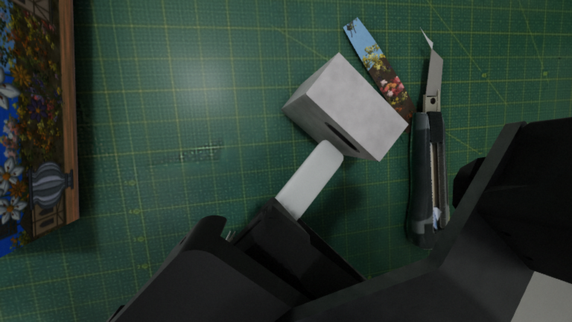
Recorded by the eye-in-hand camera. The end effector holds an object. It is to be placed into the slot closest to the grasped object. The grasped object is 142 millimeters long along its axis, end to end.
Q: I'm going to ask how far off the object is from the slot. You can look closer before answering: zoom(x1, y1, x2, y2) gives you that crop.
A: zoom(230, 100, 370, 240)
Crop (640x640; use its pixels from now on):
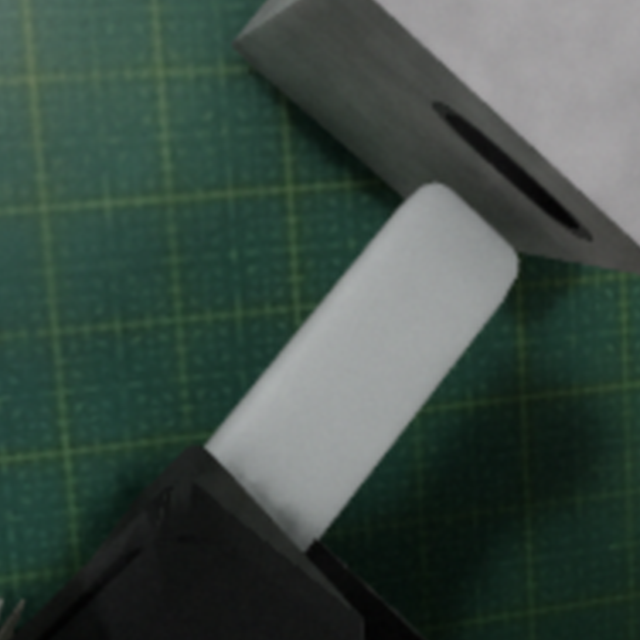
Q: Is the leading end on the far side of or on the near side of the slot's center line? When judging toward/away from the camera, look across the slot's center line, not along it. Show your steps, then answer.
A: Leading end at (480, 217), slot at (512, 172)
Gap along the axis ≈ 4.8 mm
Pushed straight in, it lands at (499, 194)
Its miss has a component of 25.9 px to the far side
Scale that way ≈ 1.7 px/mm
Offset = 25.9 / 1.7 = 15.2 mm
Answer: Far side
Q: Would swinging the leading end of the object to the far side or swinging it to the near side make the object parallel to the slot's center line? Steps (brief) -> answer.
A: If it were straight, the object would be seen about 77° from end-on
It's seen about 73° from end-on
Its back end leans 77 - 73 = 4° to the near side, so its leading end points to the far side
Answer: Near side
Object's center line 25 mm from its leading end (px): (386, 336)
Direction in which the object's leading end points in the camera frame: [0.63, -0.77, 0.12]
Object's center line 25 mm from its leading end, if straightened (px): (386, 338)
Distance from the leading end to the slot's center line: 15.2 mm
